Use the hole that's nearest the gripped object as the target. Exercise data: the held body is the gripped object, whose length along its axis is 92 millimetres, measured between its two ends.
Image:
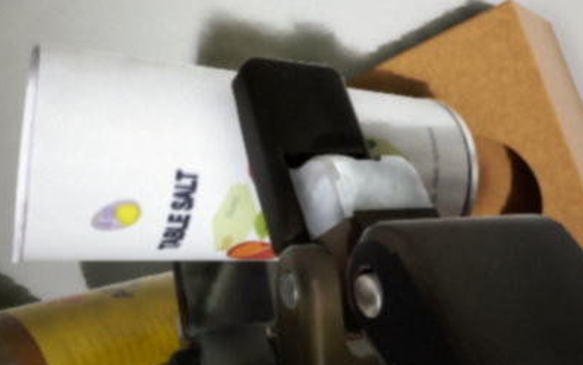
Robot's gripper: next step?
Swing the gripped object's tail end 11° toward the bottom of the picture and 25° nearer to the camera, pivoting on its leading end. Move the gripped object 9 mm toward the bottom of the picture and 3 mm further from the camera. Then push it straight in.

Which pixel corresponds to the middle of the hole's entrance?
(466, 204)

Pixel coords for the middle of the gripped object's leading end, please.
(417, 179)

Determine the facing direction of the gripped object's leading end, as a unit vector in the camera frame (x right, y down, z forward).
[0.91, 0.09, 0.42]

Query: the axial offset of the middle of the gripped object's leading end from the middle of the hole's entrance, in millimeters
35 mm

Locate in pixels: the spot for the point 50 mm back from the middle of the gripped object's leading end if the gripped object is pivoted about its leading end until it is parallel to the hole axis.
(300, 194)

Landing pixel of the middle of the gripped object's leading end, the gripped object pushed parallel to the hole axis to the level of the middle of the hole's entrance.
(468, 173)
